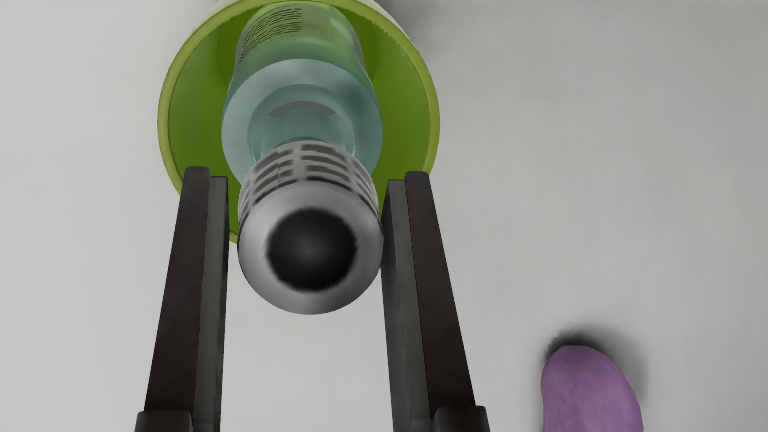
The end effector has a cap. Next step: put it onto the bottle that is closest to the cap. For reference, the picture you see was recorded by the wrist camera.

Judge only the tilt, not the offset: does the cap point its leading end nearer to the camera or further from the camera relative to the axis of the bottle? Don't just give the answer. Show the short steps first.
If it were straight, the cap would be seen about 23° from end-on
It's seen about 19° from end-on
Its rear end leans 23 - 19 = 4° nearer to the camera, so its leading end points further from the camera
So: Further
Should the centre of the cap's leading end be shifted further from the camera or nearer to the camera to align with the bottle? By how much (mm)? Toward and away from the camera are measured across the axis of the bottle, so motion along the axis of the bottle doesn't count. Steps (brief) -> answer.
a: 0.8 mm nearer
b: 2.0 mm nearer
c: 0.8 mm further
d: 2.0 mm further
Leading end at (308, 207), bottle at (304, 180)
Gap along the axis ≈ 20.6 mm
Pushed straight on, it lands at (306, 171)
Its miss has a component of 8.4 px nearer to the camera
Scale that way ≈ 4.28 px/mm
Offset = 8.4 / 4.28 = 2.0 mm
So: d
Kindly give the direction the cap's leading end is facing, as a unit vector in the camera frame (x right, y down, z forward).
[-0.10, -0.32, 0.94]
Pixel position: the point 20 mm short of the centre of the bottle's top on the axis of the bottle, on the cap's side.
(306, 216)
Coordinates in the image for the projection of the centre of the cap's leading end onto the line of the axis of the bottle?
(307, 217)
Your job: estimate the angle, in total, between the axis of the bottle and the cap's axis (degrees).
4 degrees
